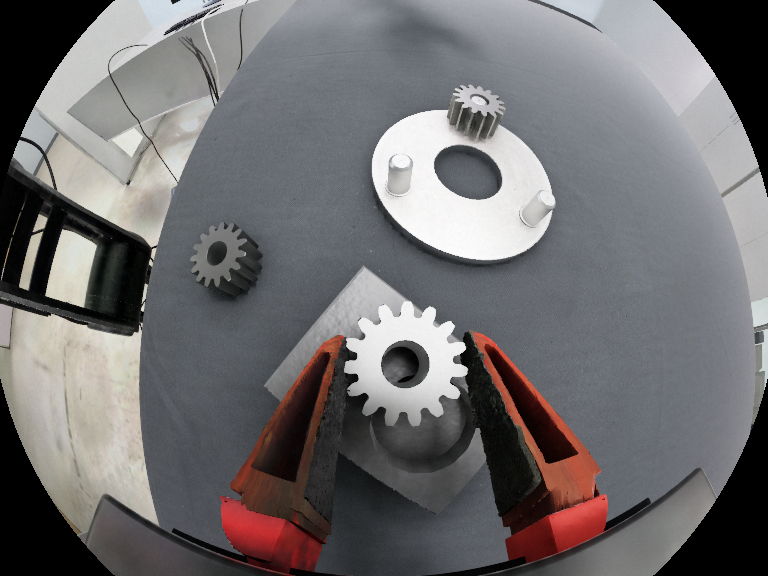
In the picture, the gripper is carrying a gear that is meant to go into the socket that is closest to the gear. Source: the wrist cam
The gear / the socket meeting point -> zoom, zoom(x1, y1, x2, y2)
zoom(190, 130, 610, 550)
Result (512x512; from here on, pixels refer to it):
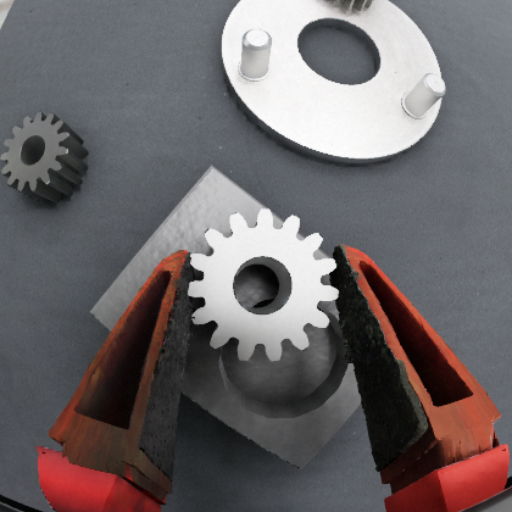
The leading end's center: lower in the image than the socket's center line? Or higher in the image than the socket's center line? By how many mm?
Higher, 27 mm
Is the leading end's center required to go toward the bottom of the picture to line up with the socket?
Yes
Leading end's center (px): (256, 285)
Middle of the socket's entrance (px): (285, 360)
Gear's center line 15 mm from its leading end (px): (260, 285)
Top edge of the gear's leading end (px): (256, 224)
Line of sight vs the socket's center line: 17°
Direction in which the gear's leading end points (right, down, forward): [0.00, 0.28, 0.96]
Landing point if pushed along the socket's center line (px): (256, 285)
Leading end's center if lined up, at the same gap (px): (286, 361)
